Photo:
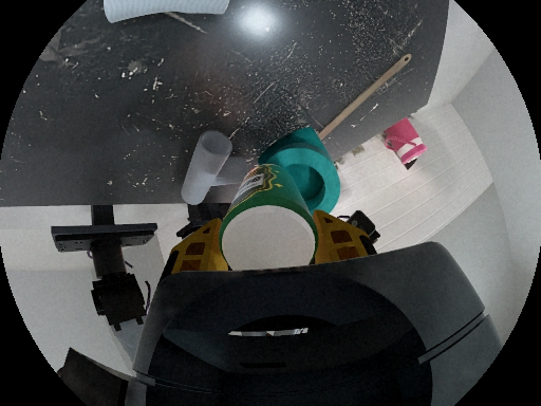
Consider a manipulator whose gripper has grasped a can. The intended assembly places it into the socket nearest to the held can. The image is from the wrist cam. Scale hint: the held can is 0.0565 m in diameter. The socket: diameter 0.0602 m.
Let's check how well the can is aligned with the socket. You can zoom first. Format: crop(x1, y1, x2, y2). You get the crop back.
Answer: crop(130, 70, 360, 300)
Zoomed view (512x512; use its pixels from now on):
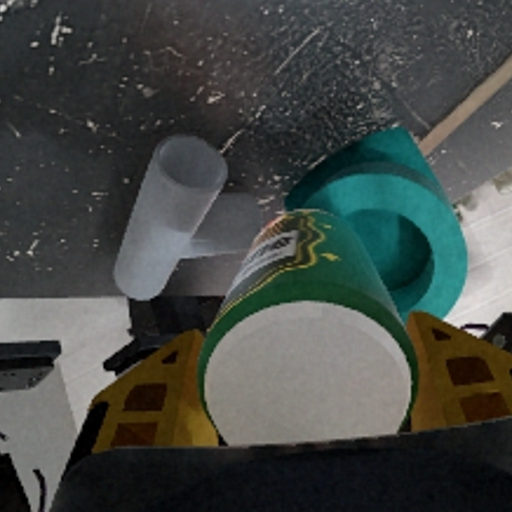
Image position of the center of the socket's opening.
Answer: (374, 266)
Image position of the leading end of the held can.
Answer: (307, 260)
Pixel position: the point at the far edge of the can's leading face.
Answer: (292, 307)
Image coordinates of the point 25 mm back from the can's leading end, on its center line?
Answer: (307, 276)
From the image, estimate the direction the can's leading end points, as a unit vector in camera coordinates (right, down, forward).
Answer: [-0.01, -0.36, 0.93]
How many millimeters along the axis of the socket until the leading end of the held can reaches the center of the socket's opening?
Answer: Unclear from this far: roughly 0 to 22 mm. A closer look would help.
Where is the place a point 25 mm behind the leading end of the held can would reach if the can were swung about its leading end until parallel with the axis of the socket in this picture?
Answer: (295, 281)
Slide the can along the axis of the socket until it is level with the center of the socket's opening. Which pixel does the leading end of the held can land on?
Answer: (310, 255)
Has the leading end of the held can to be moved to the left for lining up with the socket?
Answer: no
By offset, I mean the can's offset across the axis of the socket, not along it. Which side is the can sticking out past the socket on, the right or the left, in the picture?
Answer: left
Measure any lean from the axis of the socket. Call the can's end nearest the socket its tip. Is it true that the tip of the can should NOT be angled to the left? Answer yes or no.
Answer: yes
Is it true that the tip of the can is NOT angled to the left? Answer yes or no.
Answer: no
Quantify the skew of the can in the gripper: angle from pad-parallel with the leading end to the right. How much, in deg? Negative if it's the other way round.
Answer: 1
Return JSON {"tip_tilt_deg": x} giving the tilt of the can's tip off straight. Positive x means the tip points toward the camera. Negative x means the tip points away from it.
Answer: {"tip_tilt_deg": -10}
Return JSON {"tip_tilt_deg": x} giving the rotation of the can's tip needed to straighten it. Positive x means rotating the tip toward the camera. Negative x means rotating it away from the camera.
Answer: {"tip_tilt_deg": 10}
